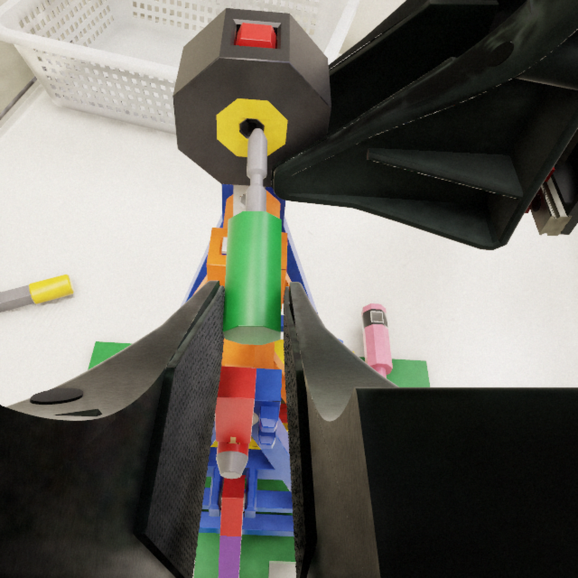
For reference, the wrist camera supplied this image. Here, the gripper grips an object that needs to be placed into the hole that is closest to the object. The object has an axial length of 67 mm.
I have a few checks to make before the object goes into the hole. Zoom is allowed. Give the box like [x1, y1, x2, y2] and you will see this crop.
[180, 70, 310, 200]
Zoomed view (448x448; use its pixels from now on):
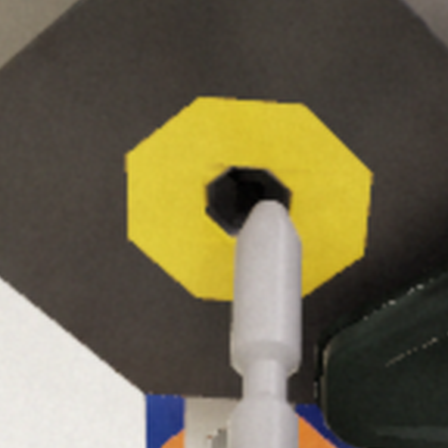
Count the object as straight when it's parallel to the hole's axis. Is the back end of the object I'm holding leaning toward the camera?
No.
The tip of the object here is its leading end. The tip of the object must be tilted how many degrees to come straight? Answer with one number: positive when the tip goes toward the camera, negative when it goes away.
-13.4°
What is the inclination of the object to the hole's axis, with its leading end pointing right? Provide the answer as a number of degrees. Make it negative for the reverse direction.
-1.1
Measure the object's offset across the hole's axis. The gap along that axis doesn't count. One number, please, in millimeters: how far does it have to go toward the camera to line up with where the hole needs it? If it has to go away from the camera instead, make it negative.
-2.2 mm
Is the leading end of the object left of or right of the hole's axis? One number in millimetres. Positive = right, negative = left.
+1.9
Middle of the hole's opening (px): (248, 205)
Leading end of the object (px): (269, 209)
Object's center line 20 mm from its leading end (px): (264, 397)
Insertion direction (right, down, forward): [0.00, -0.80, 0.60]
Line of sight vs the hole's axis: 37.3°
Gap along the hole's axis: 3.2 mm
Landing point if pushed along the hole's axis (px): (270, 186)
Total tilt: 13.4°
